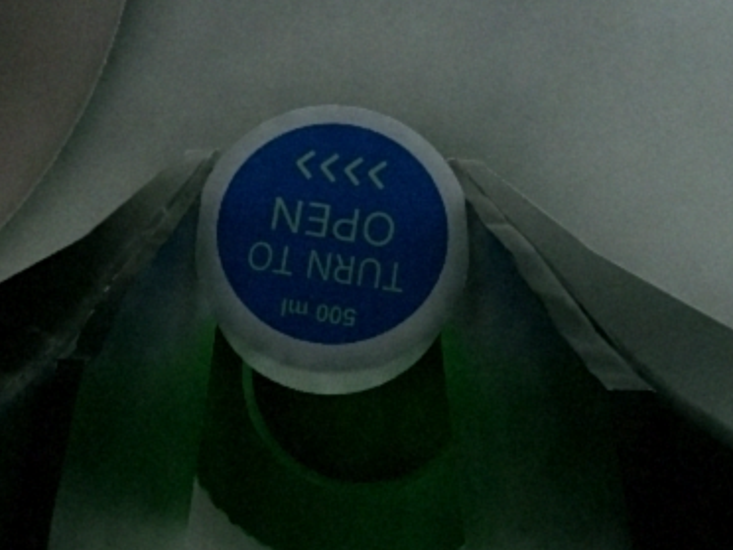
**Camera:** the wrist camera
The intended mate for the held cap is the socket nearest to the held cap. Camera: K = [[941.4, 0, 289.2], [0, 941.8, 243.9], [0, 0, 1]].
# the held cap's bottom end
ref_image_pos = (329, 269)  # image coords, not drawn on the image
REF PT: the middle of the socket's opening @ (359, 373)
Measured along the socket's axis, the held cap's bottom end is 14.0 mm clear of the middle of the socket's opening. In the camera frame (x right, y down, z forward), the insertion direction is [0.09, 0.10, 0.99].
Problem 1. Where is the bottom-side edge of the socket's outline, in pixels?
(360, 494)

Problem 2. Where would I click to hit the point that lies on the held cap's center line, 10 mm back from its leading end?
(331, 247)

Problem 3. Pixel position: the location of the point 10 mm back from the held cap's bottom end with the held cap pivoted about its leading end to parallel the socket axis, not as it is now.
(325, 263)

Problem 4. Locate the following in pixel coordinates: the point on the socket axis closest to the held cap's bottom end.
(357, 377)

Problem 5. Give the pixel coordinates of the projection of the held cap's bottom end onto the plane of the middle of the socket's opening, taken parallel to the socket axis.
(335, 276)

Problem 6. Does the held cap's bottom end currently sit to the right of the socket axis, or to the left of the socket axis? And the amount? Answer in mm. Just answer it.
3.2 mm left

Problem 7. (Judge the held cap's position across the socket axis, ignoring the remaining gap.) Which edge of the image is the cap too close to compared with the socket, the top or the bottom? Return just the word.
top

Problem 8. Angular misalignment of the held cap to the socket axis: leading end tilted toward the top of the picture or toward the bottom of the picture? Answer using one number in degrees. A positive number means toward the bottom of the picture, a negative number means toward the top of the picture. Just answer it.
11

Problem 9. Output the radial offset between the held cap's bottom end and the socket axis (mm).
13.4
